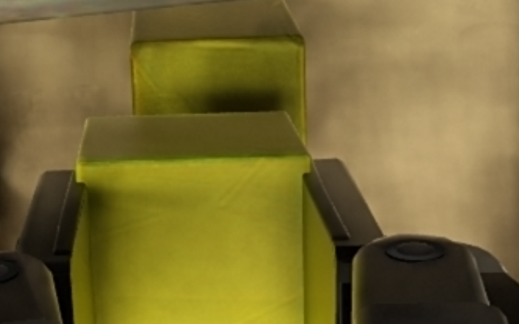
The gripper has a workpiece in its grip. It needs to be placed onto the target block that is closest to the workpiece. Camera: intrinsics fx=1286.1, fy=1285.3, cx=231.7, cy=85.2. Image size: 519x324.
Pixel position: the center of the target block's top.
(220, 123)

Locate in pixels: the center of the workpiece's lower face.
(189, 209)

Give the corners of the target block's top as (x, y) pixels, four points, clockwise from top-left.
(128, 42), (306, 35), (308, 201), (137, 208)

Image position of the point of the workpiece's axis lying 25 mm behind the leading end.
(195, 262)

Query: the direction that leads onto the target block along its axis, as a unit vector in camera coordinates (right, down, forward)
[-0.05, -0.26, 0.96]

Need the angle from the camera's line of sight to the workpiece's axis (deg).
16 degrees

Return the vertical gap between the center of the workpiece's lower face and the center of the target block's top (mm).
28.1 mm

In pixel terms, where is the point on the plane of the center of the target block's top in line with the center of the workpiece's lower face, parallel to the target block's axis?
(185, 151)

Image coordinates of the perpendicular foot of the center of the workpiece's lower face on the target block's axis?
(228, 178)

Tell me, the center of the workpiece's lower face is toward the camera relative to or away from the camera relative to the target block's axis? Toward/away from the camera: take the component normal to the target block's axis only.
away

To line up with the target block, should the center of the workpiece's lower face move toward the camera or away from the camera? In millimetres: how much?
toward, 4.2 mm

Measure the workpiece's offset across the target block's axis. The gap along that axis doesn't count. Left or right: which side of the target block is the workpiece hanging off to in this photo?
left

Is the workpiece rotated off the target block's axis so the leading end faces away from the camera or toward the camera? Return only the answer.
away

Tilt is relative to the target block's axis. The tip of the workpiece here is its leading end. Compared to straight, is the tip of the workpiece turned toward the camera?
No

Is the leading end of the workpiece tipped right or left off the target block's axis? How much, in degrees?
left, 1 degree

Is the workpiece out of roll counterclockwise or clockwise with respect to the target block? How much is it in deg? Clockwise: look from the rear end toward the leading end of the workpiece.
clockwise, 1 degree
